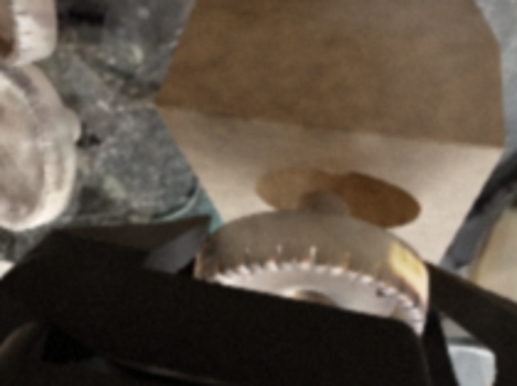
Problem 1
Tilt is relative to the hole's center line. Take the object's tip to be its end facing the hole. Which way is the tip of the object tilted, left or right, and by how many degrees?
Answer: Left, 2 degrees

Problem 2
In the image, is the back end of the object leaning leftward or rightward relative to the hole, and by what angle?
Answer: Rightward, 2°

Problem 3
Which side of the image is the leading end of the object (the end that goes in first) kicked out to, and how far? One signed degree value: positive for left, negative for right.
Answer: 2°

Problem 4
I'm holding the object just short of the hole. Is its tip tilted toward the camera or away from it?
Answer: Away from the camera.

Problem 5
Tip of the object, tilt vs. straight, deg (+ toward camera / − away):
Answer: -15°

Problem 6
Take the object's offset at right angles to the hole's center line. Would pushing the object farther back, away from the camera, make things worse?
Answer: No

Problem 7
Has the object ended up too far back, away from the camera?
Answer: No

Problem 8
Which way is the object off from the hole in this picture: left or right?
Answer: left

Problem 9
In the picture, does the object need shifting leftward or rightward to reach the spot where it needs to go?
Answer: It needs shifting rightward.

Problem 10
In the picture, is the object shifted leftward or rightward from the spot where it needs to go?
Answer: It's shifted leftward.
